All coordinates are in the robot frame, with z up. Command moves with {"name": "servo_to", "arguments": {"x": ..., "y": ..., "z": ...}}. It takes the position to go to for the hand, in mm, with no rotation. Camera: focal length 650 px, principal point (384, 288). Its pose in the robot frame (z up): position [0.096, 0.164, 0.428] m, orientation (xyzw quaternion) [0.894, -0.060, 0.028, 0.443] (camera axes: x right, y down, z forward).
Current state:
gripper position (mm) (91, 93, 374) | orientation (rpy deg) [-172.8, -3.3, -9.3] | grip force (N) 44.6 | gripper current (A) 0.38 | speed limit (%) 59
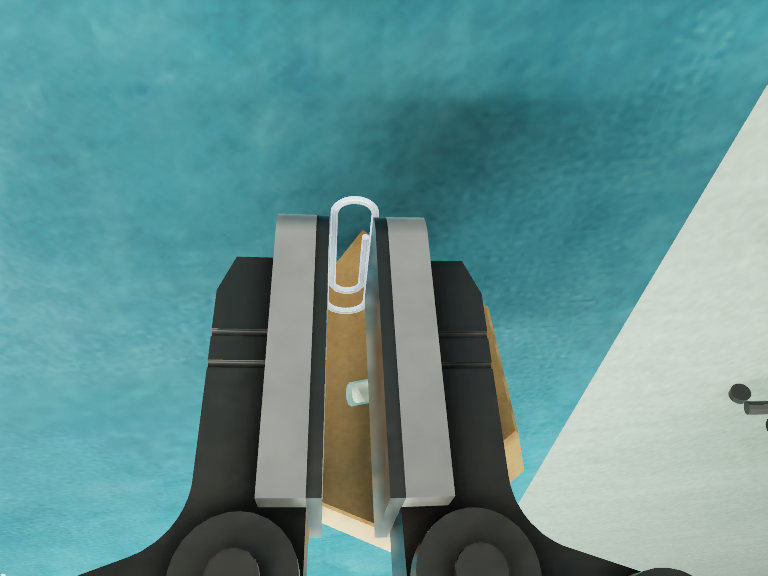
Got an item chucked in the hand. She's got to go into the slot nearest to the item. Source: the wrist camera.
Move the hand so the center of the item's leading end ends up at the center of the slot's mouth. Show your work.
Now at (91, 93, 374)
Move by (3, -23, 2)
x: 91 + 3 = 94
y: 93 - 23 = 70
z: 374 + 2 = 376
Answer: {"name": "servo_to", "arguments": {"x": 94, "y": 70, "z": 376}}
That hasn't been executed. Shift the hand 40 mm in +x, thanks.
{"name": "servo_to", "arguments": {"x": 131, "y": 93, "z": 374}}
